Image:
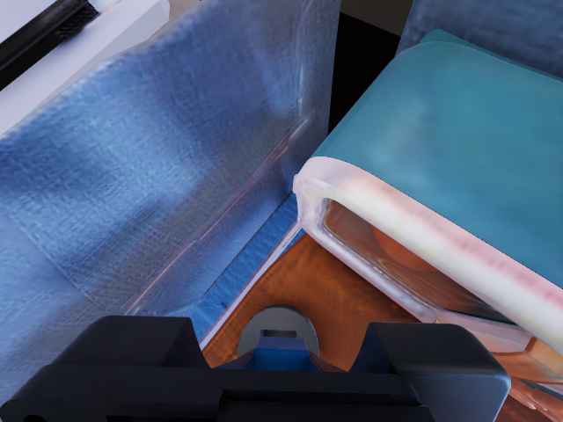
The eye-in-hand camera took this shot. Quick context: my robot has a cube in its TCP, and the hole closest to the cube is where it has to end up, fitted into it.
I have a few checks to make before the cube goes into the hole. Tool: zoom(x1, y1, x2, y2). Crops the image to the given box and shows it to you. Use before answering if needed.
zoom(210, 290, 340, 420)
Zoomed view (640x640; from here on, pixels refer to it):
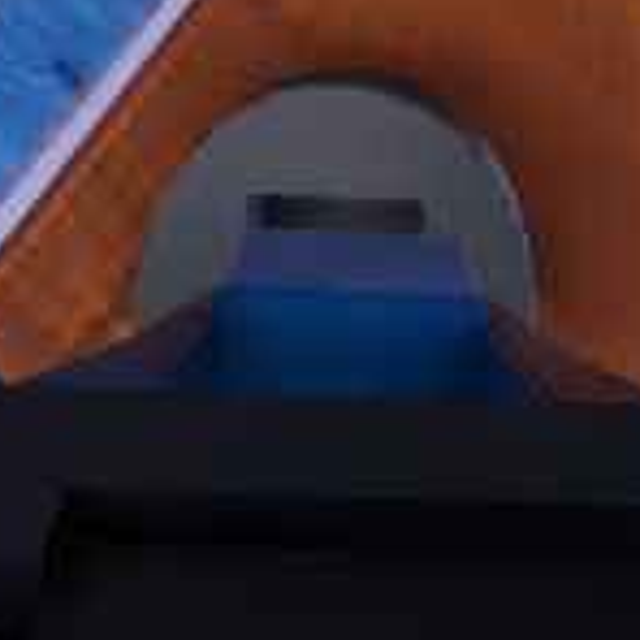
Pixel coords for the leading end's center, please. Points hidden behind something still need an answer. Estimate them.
(348, 360)
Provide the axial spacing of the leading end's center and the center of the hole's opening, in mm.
42.4
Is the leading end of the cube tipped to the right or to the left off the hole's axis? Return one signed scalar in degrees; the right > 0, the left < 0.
-4
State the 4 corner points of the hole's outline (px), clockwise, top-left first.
(245, 193), (423, 200), (423, 411), (238, 402)
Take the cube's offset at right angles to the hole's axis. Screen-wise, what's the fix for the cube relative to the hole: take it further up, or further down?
Take it further down on the screen.
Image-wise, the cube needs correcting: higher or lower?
Lower
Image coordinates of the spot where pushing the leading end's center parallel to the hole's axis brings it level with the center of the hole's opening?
(371, 270)
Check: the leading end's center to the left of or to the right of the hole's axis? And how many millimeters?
6.4 mm right
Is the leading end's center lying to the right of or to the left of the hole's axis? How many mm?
6.4 mm right
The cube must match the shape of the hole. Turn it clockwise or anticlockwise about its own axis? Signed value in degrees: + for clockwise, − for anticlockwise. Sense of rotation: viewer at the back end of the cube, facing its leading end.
-2
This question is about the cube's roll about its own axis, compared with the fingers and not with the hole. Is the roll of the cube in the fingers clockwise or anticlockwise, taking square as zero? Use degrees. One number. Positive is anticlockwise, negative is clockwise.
-1
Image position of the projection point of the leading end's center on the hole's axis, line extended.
(298, 398)
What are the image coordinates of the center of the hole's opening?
(332, 299)
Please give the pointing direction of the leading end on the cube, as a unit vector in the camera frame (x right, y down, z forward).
[0.01, 0.29, 0.96]
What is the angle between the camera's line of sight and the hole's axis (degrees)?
16
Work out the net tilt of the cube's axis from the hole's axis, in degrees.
5
